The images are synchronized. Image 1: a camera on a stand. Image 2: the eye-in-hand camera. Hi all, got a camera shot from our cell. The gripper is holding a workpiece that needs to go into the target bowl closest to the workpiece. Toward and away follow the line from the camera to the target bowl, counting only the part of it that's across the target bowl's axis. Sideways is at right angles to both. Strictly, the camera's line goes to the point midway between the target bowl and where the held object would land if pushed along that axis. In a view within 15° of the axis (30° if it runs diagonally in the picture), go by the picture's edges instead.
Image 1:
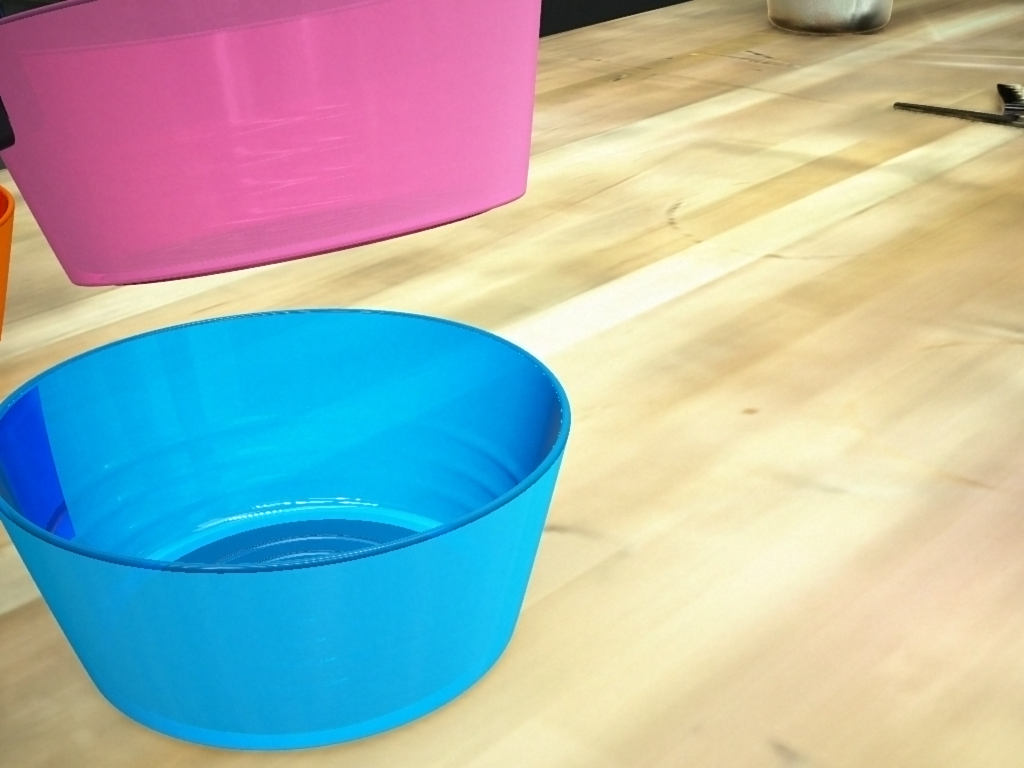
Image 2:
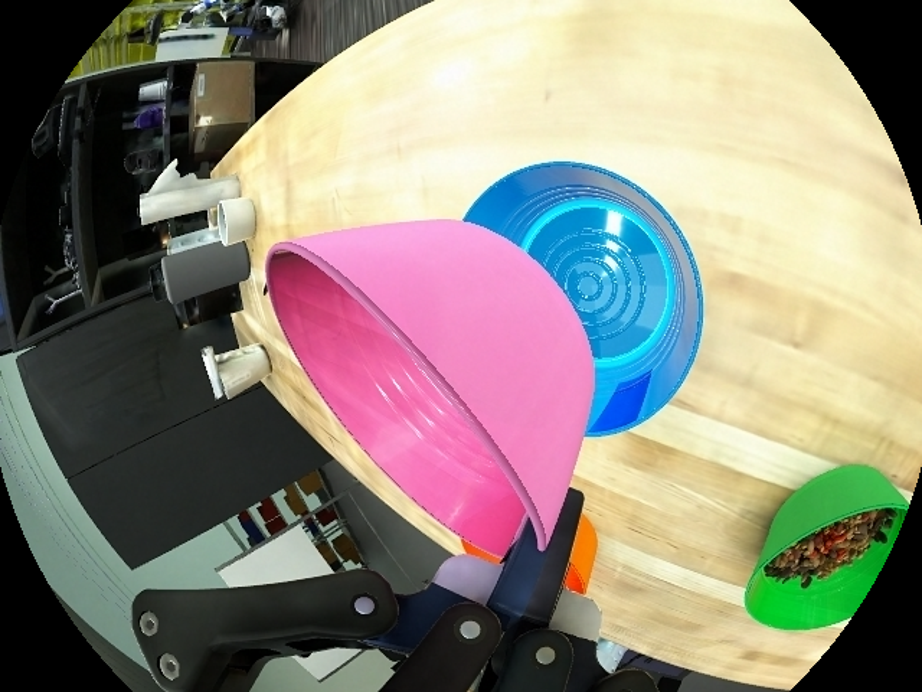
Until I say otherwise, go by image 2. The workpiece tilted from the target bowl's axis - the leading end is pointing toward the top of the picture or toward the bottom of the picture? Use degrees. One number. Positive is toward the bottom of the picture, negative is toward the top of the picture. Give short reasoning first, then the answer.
Leading end at (477, 341)
50 mm back along its center line: (373, 432)
If it were straight, that would be at (366, 402)
The difference has a component of 29.4 px toward the bottom of the picture
At about 3.47 px/mm, that's 29.4 / 3.47 = 8.5 mm
Its rear end leans asin(8.5 / 50) = 10° that way, so its leading end points toward the top of the picture
Final answer: -10

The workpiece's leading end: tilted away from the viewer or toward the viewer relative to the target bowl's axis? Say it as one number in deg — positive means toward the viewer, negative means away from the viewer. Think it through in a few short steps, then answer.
If it were straight, the workpiece would be seen about 43° from end-on
It's seen about 56° from end-on
Its rear end leans 56 - 43 = 13° away from the viewer, so its leading end points toward the viewer
Final answer: 13

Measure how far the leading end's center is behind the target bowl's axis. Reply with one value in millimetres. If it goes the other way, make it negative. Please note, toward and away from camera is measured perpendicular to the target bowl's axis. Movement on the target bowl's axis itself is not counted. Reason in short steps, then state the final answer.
Image 2: leading end at (477, 341), target bowl at (556, 310)
Image 1: leading end at (305, 241), target bowl at (280, 416)
Let g be the gap along the axis, d the offset away from image 2's camera, and s the offset downward in image 2
s ≈ -4.8 mm
In image 2 it looks 30.7 mm out along the axis: 0.47 g + 0.88 d + 0.03 s = 30.7
In image 1 it looks 35.5 mm out along the axis: 0.91 g + 0.41 d + 0.1 s = 35.5
Solving: g = 31.3 mm, d = 18.3 mm
Final answer: 18.3
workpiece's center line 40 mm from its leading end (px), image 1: (263, 47)
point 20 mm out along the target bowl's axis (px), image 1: (270, 326)
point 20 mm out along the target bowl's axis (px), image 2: (534, 323)
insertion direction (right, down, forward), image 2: [0.63, -0.34, 0.70]
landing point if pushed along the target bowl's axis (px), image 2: (519, 318)
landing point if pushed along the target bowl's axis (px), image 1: (317, 379)

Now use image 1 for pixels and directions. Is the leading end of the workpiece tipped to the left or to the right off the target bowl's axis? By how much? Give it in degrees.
right, 7°

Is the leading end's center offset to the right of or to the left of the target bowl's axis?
right
